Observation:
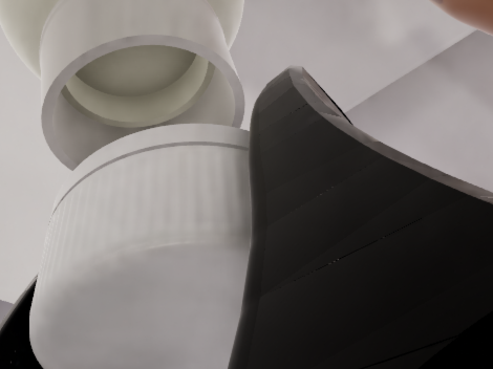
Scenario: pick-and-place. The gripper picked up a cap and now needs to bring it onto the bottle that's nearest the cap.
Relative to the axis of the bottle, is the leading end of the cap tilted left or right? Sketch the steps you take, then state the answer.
Leading end at [192, 235]
10 mm back along its center line: [195, 294]
If it were straight, that would be at [206, 299]
The difference has a component of 10.3 px left
At about 7.82 px/mm, that's 10.3 / 7.82 = 1.3 mm
Its rear end leans asin(1.3 / 10) = 7° that way, so its leading end points right
So: Right
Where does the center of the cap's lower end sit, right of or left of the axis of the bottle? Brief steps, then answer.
Leading end at [192, 235], bottle at [147, 122]
Gap along the axis ≈ 21.7 mm
Pushed straight on, it lands at [168, 131]
Its miss has a component of 19.3 px right
Scale that way ≈ 5.99 px/mm
Offset = 19.3 / 5.99 = 3.2 mm
So: Right
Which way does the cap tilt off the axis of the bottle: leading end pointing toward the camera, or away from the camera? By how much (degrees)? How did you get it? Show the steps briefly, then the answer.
If it were straight, the cap would be seen about 56° from end-on
It's seen about 48° from end-on
Its rear end leans 56 - 48 = 8° toward the camera, so its leading end points away from the camera
So: Away, 8 deg
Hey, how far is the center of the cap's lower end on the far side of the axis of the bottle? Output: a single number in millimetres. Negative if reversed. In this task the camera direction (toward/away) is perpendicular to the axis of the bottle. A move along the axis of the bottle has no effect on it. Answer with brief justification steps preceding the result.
Leading end at [192, 235], bottle at [147, 122]
Gap along the axis ≈ 21.7 mm
Pushed straight on, it lands at [168, 131]
Its miss has a component of 13.2 px away from the camera
Scale that way ≈ 4.35 px/mm
Offset = 13.2 / 4.35 = 3.0 mm
So: 3.0
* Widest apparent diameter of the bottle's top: 205 px
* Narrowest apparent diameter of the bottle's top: 151 px
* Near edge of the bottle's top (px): [127, 35]
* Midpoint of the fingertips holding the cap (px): [208, 217]
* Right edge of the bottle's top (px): [245, 102]
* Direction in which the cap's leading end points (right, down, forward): [-0.06, -0.65, 0.76]
